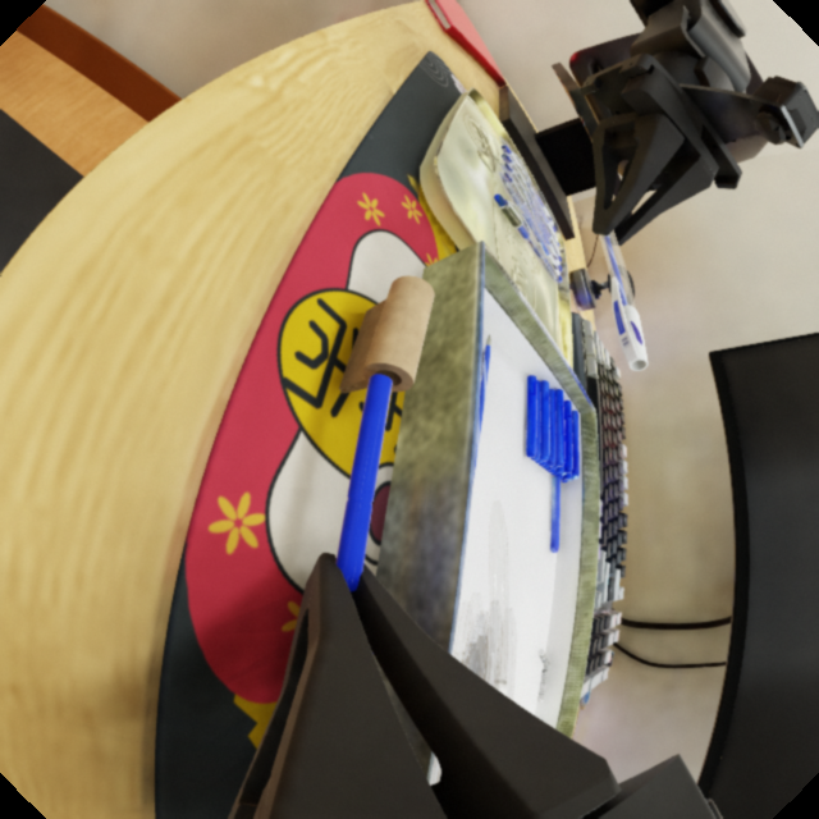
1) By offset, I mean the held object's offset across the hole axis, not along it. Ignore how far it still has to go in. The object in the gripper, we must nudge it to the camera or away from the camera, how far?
Away from the camera, 2 mm.
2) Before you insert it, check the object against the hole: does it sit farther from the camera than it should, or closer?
Closer
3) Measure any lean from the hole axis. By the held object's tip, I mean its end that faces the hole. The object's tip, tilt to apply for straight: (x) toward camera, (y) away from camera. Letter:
y
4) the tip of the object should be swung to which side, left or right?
right
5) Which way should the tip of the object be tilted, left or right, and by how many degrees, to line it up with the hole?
Right, 5 degrees
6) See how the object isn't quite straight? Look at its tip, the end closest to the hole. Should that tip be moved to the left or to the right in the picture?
Right
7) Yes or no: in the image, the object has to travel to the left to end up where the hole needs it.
No
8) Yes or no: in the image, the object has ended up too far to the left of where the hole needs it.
Yes
